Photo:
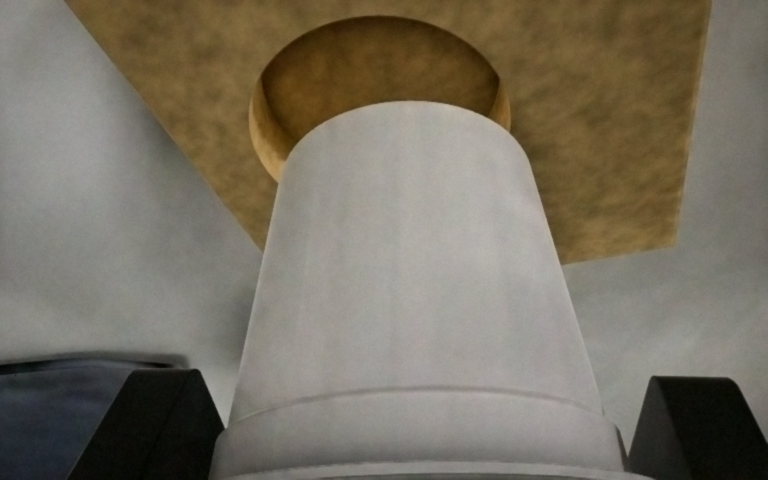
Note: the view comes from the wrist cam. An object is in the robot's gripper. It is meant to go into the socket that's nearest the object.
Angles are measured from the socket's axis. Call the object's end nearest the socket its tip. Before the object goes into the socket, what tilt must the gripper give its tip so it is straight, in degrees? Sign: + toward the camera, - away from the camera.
-6°

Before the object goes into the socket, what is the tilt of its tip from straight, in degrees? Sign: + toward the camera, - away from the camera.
+6°

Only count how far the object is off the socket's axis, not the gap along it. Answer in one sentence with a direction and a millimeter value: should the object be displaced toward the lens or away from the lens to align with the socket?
It should be displaced 3 mm away from the lens.

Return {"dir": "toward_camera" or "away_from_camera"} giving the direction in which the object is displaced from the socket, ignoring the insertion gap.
{"dir": "toward_camera"}

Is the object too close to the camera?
Yes.

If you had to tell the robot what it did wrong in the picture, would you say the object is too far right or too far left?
I'd say it's too far right.

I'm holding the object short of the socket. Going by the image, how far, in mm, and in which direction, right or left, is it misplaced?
4 mm, right
